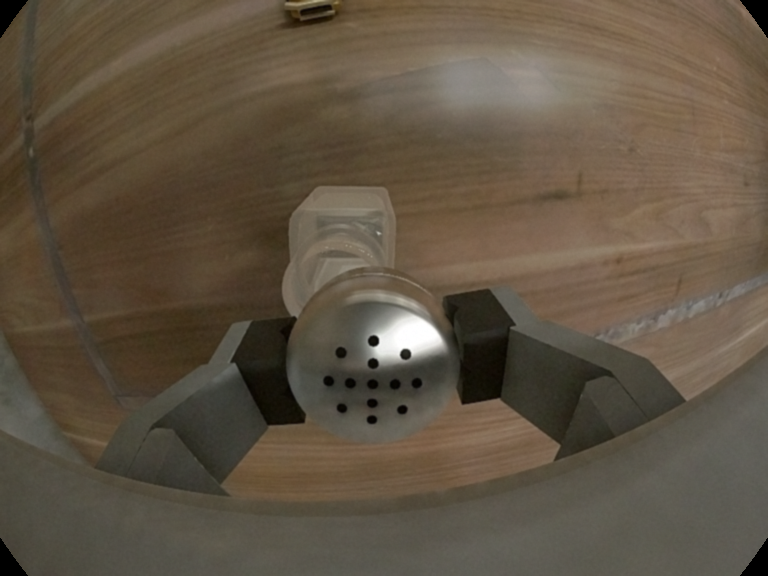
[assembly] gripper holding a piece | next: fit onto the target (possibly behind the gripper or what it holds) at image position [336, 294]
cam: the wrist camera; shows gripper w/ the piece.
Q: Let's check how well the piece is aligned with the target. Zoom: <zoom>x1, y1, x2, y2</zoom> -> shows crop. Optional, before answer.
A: <zoom>180, 140, 540, 500</zoom>
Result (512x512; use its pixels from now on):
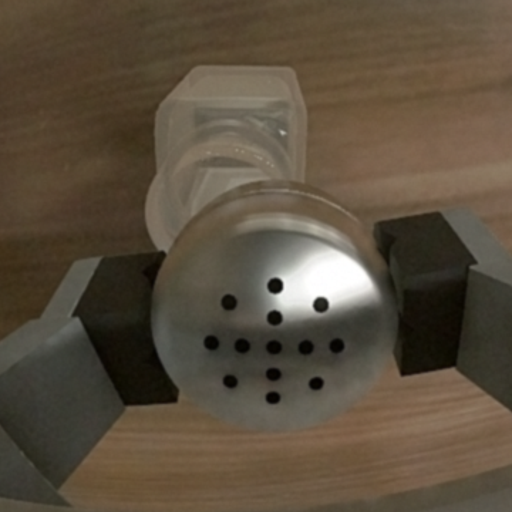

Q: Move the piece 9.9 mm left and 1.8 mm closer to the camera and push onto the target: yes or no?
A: No. Tilt the piece's back end 3 degrees right and 15 degrees farther from the camera, pivoting on its leading end. Then make that move, and slide it straight on.
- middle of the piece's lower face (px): (275, 283)
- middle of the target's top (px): (222, 219)
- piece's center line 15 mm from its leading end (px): (274, 321)
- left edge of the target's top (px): (144, 214)
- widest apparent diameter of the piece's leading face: 204 px
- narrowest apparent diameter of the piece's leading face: 193 px
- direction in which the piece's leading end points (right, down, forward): [-0.02, -0.16, 0.99]
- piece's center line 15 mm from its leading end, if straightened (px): (279, 346)
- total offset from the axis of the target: 10.0 mm
